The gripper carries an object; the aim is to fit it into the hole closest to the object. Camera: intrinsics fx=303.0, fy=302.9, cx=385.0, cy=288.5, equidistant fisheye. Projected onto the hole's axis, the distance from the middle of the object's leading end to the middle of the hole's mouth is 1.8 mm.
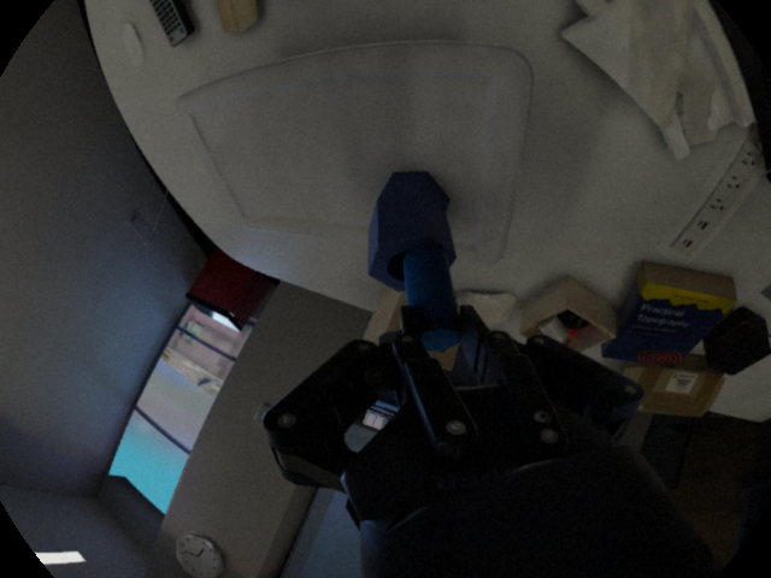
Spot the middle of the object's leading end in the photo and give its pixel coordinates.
(425, 259)
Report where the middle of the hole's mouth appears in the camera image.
(411, 266)
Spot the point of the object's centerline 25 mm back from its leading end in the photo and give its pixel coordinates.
(429, 291)
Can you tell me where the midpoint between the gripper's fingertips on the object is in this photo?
(434, 318)
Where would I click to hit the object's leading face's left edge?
(403, 262)
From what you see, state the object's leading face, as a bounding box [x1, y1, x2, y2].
[403, 244, 446, 273]
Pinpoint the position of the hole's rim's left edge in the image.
(387, 269)
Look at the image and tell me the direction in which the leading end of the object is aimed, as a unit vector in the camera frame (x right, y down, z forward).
[-0.04, -0.82, 0.56]
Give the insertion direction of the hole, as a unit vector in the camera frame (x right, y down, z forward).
[-0.03, -0.82, 0.58]
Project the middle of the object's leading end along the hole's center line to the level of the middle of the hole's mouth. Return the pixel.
(424, 257)
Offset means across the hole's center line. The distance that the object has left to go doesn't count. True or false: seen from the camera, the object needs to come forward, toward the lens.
False
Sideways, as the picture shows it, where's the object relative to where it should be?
Too far right
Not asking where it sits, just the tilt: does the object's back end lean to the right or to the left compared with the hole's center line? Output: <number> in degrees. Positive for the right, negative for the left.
0
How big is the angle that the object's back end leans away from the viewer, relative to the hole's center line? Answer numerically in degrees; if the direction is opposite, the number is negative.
1
